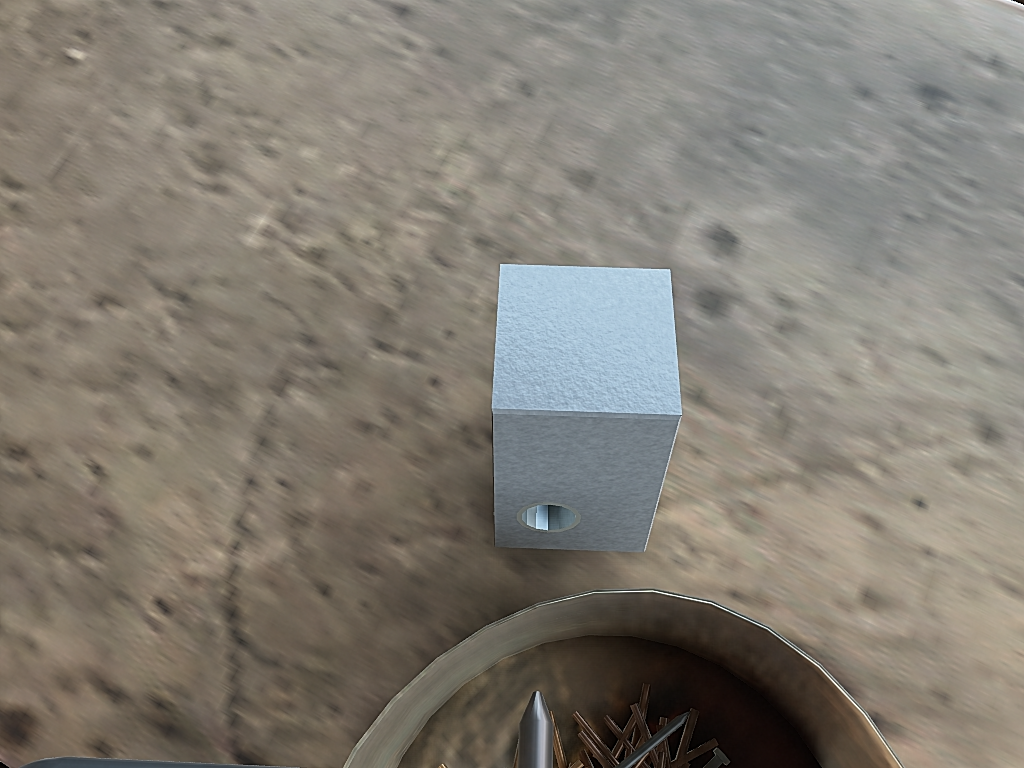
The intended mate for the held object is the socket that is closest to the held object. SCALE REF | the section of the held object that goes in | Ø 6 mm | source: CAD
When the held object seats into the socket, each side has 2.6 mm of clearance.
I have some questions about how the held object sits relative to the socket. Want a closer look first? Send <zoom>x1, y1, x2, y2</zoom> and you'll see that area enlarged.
<zoom>320, 248, 840, 768</zoom>
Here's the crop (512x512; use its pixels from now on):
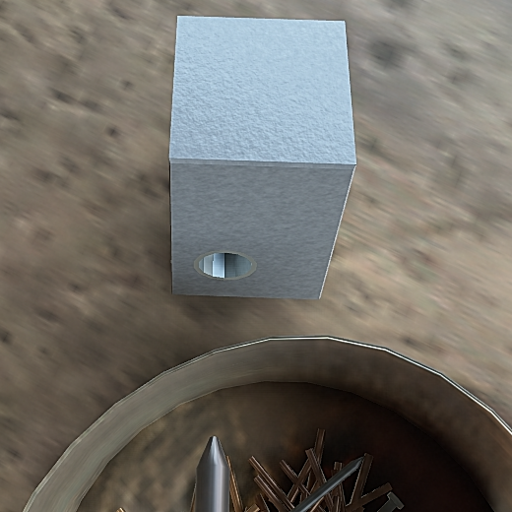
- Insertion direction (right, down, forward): [0.04, -0.81, 0.59]
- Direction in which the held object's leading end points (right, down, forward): [0.05, -0.80, 0.60]
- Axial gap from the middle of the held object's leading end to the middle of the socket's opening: 40.0 mm

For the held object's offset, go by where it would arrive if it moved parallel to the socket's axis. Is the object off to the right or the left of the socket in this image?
The left
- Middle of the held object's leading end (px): (214, 438)
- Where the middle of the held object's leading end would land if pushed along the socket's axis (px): (218, 240)
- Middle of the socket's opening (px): (225, 265)

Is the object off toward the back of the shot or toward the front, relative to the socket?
Toward the front

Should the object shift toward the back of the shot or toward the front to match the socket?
Toward the back
